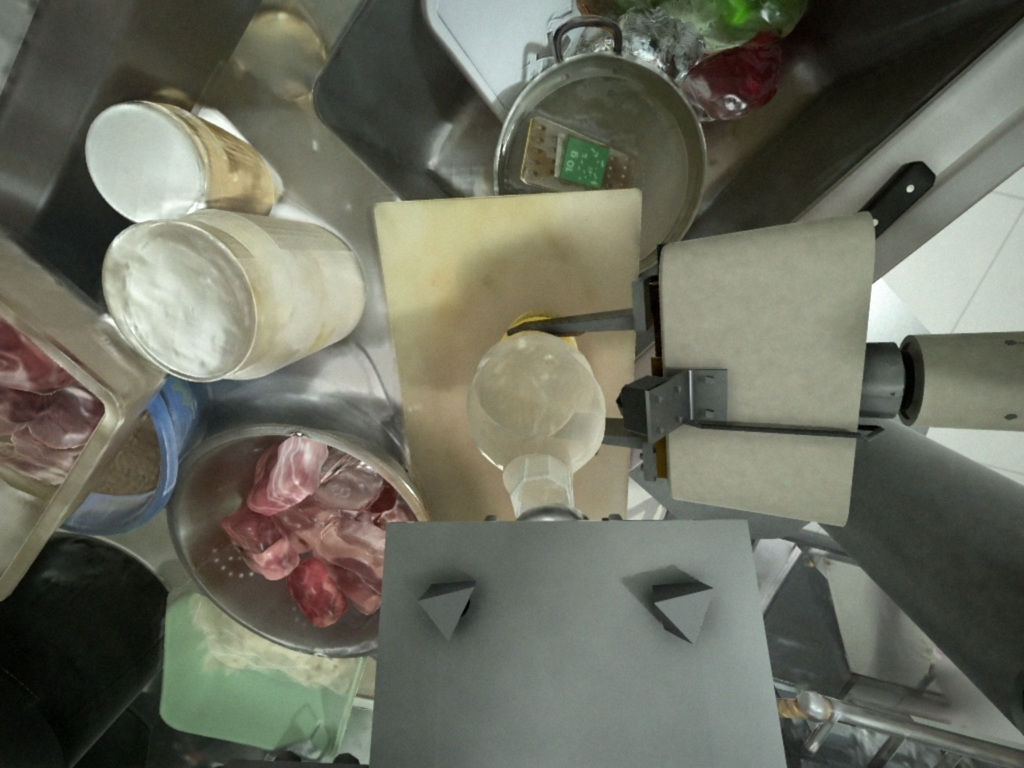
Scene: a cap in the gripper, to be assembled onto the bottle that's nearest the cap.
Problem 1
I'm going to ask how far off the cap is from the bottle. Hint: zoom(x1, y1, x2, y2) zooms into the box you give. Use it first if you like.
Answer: zoom(470, 450, 630, 610)
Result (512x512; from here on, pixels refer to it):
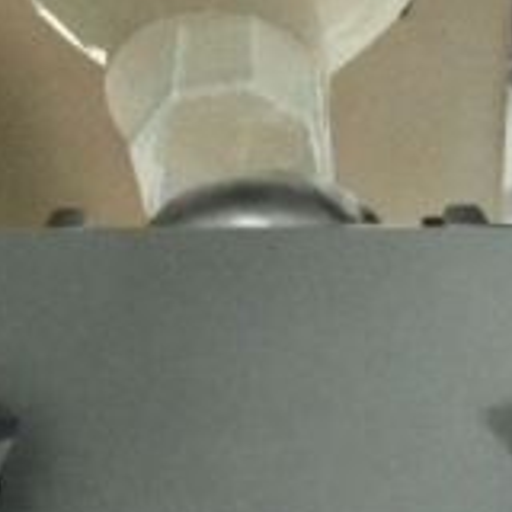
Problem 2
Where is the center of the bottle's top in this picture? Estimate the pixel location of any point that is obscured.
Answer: (231, 169)
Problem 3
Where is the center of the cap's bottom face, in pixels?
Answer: (267, 304)
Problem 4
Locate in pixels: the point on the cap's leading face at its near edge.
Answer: (269, 168)
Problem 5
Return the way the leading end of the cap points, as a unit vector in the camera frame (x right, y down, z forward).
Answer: [0.08, -0.20, 0.98]
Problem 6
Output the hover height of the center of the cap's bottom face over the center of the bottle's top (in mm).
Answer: 24.2 mm
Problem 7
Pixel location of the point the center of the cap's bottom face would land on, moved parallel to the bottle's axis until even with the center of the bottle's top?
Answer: (265, 168)
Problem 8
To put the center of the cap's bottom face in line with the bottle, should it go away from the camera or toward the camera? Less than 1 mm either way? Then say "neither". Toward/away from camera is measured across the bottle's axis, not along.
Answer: neither
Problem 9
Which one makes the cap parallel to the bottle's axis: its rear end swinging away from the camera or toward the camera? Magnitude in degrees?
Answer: Away, 7°
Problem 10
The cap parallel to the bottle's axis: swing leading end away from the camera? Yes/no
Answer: No
